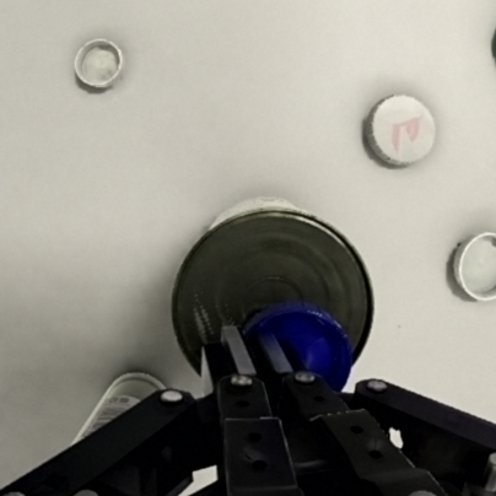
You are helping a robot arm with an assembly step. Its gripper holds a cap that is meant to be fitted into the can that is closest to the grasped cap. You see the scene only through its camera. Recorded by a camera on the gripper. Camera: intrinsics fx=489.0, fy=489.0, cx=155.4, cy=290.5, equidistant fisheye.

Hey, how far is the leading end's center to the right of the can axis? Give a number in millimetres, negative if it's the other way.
4.0
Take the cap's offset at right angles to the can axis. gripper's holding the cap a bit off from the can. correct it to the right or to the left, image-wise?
to the left
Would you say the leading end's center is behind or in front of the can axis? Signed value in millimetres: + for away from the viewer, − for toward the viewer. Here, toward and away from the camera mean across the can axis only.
13.6
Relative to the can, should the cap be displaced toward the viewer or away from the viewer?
Toward the viewer
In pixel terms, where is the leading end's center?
[291, 351]
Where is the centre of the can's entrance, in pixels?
[273, 312]
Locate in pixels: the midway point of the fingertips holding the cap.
[242, 355]
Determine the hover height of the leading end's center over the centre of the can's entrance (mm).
6.2 mm
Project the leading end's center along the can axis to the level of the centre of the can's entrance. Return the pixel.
[290, 345]
